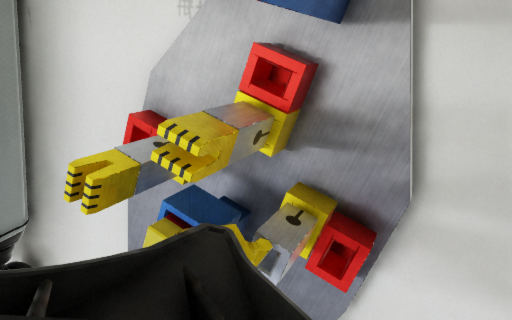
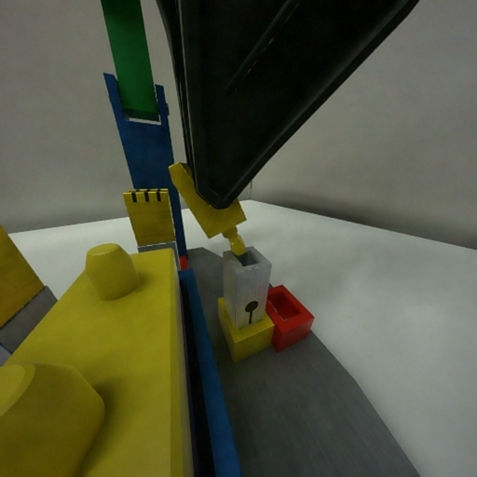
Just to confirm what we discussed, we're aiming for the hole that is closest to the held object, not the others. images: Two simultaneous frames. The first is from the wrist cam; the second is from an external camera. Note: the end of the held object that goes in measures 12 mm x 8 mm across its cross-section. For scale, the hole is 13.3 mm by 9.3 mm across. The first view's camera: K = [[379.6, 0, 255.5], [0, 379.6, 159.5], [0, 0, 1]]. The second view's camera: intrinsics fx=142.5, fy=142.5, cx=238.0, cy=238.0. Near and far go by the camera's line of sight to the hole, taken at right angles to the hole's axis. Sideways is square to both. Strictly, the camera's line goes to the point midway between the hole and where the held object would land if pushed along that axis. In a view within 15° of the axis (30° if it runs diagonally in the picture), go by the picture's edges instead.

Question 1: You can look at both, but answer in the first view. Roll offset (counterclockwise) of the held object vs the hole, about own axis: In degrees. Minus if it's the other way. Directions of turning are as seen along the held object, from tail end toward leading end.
-13
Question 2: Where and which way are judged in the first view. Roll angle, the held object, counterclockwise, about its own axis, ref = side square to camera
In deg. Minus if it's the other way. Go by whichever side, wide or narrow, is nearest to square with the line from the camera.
+31
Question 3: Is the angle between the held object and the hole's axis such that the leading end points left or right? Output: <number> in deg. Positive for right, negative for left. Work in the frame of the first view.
+26
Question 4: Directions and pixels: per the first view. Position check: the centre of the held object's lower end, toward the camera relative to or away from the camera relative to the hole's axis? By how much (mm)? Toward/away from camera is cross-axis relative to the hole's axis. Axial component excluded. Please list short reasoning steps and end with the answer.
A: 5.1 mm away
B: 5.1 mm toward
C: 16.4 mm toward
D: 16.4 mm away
The first view: leading end at (265, 251), hole at (265, 259)
The second view: leading end at (239, 249), hole at (246, 257)
Let g be the gap along the axis, d the offset away from the first view's camera, and s the offset to the right in the first view
s ≈ -3.0 mm
In the first view it looks -2.6 mm out along the axis: 0.61 g + 0.79 d + 0.01 s = -2.6
In the second view it looks 4.3 mm out along the axis: 0.84 g - 0.52 d + 0.12 s = 4.3
Solving: g = 2.4 mm, d = -5.1 mm
So: B
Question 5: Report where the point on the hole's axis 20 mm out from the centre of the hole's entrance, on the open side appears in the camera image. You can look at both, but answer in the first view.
(247, 279)
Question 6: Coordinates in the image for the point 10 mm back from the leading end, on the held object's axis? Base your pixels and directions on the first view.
(250, 253)
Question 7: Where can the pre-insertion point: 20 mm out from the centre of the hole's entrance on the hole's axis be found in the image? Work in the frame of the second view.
(248, 224)
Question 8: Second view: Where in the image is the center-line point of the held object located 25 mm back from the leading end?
(220, 212)
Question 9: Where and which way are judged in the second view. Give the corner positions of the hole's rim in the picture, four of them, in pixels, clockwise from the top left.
(232, 252), (248, 249), (260, 262), (243, 266)
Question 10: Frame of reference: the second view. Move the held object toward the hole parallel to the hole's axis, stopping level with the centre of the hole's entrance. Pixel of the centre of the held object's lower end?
(239, 252)
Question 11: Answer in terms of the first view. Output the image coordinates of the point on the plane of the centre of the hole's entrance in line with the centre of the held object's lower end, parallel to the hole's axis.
(267, 248)
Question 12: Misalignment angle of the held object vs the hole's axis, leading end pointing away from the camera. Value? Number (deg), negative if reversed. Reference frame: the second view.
+8
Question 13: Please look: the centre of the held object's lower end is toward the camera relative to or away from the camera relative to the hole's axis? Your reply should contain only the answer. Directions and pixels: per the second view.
Away
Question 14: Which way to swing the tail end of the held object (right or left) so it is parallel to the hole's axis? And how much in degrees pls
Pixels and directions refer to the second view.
Right, 25°
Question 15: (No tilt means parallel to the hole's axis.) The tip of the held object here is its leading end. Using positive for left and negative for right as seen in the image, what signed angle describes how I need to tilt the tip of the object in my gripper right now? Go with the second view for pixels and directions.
25°
